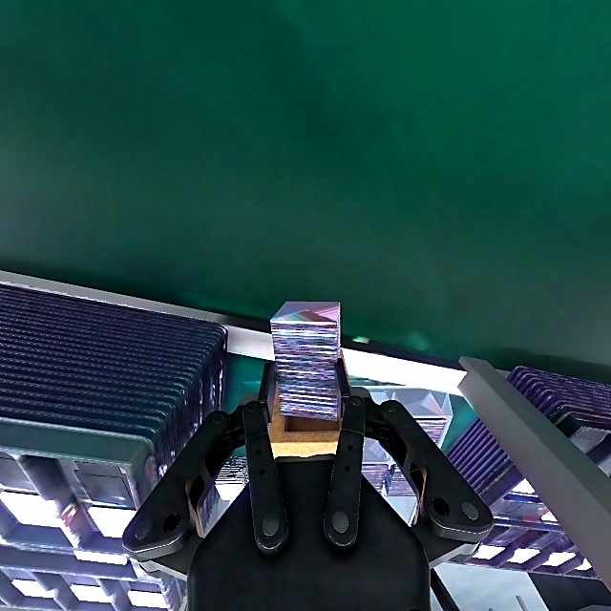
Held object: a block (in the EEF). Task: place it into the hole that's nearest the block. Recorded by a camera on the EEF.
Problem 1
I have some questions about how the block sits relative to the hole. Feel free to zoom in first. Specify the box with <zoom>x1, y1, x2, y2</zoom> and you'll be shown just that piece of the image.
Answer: <zoom>200, 250, 420, 470</zoom>
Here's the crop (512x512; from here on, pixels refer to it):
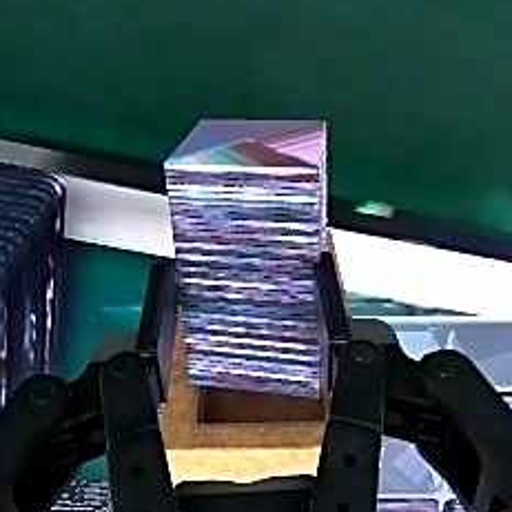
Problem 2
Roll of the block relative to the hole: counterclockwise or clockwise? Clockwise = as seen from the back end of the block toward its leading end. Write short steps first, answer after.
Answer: Across its leading end, its midline runs from (204, 340) to (323, 352)
Matched to the hole, that would run from (202, 348) to (323, 344)
So it's rolled about 11° clockwise
Answer: clockwise
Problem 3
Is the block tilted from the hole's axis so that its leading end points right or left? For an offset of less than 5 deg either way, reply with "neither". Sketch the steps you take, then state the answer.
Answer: Leading end at (262, 346)
50 mm back along its center line: (256, 237)
If it were straight, that would be at (259, 247)
The difference has a component of 2.6 px left
At about 2.74 px/mm, that's 2.6 / 2.74 = 0.9 mm
Its back end leans asin(0.9 / 50) = 1° that way, so its leading end points right
Answer: neither
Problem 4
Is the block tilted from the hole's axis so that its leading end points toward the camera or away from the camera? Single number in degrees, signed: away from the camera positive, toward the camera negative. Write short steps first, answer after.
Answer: Leading end at (262, 346)
50 mm back along its center line: (256, 237)
If it were straight, that would be at (259, 247)
The difference has a component of 10.7 px away from the camera
At about 1.76 px/mm, that's 10.7 / 1.76 = 6.1 mm
Its back end leans asin(6.1 / 50) = 7° that way, so its leading end points toward the camera
Answer: -7
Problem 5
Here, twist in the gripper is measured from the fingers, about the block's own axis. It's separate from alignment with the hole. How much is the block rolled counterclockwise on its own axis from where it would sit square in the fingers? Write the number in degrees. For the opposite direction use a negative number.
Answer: -12
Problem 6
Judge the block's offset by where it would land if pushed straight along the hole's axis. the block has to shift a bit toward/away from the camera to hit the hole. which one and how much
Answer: toward, 4.6 mm
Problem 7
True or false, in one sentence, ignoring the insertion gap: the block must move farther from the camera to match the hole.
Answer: False, it must not move farther from the camera.
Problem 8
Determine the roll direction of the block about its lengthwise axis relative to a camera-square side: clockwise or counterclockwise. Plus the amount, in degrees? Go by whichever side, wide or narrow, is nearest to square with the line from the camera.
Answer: clockwise, 12 deg
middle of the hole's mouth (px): (263, 368)
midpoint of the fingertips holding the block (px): (242, 274)
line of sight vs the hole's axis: 39 deg
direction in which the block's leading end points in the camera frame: [0.05, 0.94, 0.33]
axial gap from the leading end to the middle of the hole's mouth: 7.0 mm
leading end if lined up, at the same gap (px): (262, 356)
